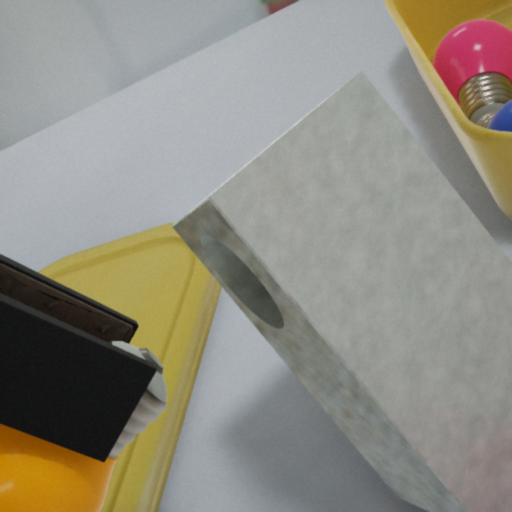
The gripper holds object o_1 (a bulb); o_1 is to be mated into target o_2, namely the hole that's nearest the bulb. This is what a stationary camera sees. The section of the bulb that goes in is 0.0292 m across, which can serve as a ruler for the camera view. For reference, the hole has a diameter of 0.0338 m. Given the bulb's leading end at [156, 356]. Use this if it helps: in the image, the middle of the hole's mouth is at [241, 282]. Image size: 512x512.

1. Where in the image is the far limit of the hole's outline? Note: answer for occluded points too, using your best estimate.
[231, 291]
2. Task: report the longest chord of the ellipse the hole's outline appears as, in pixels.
122 px
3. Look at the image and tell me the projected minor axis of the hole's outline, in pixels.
28 px
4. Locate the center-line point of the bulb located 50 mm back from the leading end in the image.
[11, 486]
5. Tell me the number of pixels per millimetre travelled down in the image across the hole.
3.6
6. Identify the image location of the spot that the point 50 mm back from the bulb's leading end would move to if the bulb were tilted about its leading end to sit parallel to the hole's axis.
[1, 492]
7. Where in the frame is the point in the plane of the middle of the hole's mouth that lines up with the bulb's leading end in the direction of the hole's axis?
[243, 279]
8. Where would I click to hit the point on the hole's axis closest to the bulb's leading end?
[155, 357]
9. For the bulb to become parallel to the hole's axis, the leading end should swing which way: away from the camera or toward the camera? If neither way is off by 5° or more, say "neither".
away
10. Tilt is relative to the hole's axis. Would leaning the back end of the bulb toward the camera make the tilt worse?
No
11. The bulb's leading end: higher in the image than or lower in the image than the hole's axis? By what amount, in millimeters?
higher, 0.2 mm
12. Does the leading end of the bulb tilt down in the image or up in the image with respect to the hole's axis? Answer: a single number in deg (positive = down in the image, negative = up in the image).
-0.7
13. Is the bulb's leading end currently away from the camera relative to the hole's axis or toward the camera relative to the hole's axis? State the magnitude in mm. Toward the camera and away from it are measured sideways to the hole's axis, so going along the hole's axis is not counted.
toward, 4.1 mm
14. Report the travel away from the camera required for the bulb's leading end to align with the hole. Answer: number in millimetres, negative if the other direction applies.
4.1
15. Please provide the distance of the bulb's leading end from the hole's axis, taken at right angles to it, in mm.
4.1 mm
